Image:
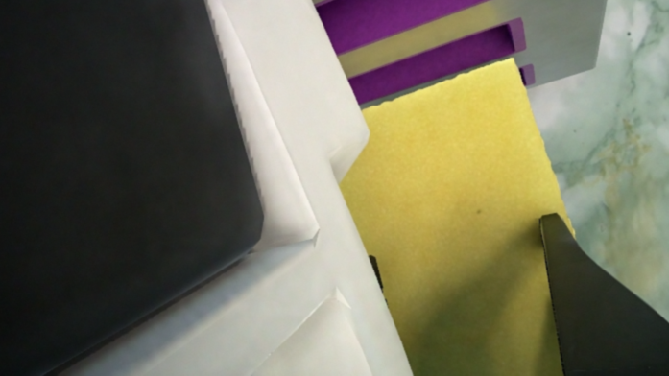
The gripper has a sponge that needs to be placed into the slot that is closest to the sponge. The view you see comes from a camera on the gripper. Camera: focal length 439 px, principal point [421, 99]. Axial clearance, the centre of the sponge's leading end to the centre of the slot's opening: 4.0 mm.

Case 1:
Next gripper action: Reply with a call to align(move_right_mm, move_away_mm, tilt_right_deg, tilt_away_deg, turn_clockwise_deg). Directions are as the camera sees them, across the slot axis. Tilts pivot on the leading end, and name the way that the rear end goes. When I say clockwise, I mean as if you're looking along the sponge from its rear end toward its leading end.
align(-2.2, -9.6, -3, -11, 1)
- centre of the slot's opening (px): [406, 74]
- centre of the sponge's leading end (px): [417, 94]
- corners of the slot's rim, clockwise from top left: [290, 99], [508, 22], [517, 51], [327, 114]
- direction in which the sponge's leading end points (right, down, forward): [-0.29, -0.95, 0.13]
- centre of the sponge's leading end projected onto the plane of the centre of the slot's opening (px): [414, 83]
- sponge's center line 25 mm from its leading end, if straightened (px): [434, 165]
